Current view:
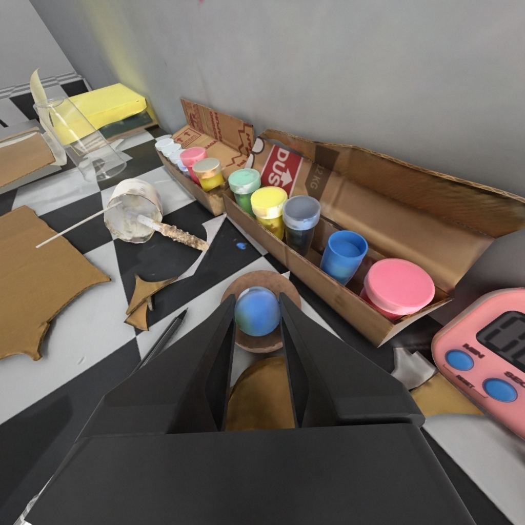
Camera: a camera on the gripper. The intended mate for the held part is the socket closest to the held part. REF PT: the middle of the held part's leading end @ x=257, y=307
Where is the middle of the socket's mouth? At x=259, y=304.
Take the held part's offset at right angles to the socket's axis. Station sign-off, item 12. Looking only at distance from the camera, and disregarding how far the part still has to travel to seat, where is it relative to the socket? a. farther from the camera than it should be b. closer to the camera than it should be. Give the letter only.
b

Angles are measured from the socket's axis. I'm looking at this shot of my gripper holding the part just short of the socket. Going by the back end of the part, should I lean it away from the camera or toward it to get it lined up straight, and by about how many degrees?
Away from the camera, 40°

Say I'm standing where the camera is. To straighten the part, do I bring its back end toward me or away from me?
Away

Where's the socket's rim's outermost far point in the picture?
x=254, y=288

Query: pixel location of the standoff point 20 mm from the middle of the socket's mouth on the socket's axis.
x=255, y=292

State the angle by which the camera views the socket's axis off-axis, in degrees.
24°

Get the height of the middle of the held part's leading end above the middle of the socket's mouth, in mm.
14.0 mm

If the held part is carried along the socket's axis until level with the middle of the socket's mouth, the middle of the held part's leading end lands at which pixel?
x=259, y=314
